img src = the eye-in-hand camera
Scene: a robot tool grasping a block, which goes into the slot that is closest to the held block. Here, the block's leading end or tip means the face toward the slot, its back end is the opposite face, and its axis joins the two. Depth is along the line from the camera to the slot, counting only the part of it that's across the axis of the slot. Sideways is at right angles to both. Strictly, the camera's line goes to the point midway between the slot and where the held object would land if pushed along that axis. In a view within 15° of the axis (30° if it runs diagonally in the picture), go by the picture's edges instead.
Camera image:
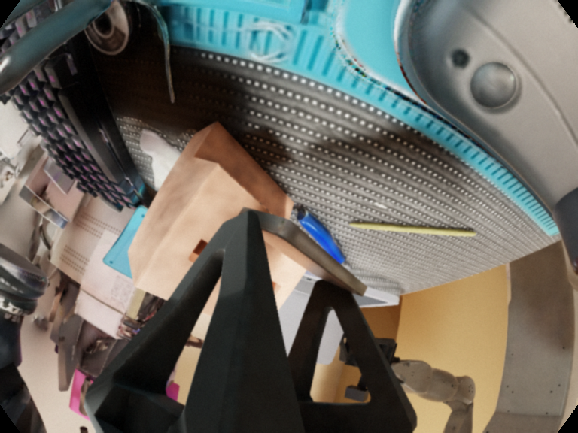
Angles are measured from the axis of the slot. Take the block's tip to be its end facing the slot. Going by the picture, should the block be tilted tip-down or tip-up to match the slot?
tip-up

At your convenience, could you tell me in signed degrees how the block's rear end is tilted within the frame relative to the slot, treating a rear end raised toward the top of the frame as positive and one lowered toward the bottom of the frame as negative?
+5°

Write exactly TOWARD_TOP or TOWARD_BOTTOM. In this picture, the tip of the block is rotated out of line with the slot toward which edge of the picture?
TOWARD_BOTTOM

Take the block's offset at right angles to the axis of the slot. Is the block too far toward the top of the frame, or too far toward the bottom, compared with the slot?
Too far toward the top

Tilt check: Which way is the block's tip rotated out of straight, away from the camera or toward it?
The tip is rotated 7° away from the camera.

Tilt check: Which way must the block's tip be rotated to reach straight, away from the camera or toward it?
The tip must be rotated 7° toward the camera.
